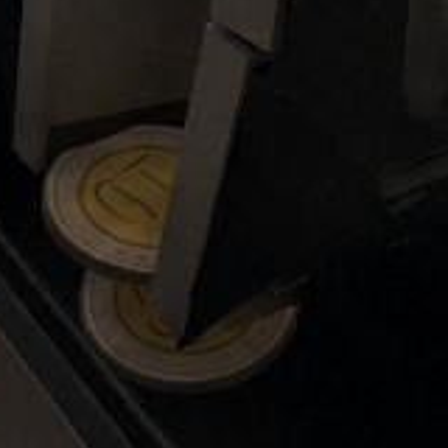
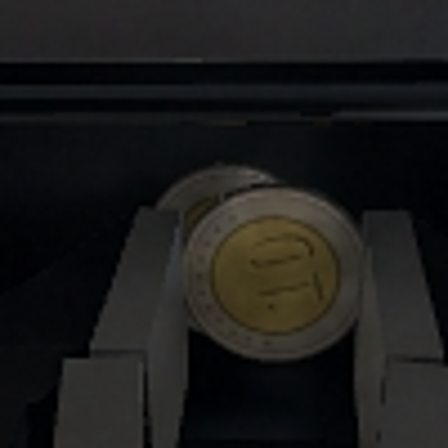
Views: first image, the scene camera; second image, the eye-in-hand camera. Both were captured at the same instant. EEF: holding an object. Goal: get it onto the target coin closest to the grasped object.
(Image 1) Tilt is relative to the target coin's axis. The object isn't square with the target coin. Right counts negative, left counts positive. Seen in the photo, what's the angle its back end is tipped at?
-10°
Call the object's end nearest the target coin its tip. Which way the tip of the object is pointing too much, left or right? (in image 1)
It points too much to the left.
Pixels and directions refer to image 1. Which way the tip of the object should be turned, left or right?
It should be turned to the right.
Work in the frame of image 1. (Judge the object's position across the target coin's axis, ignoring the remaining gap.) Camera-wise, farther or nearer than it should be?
Farther
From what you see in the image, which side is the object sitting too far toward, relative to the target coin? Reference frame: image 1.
The left
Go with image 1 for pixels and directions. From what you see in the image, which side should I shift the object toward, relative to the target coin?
The right
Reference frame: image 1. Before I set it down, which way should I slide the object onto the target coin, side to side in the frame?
Right
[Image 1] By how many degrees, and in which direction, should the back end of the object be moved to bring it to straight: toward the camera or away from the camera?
6°, toward the camera
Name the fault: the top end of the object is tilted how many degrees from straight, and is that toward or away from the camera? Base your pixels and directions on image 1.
6 degrees away from the camera
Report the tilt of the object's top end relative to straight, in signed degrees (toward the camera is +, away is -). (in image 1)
-6°
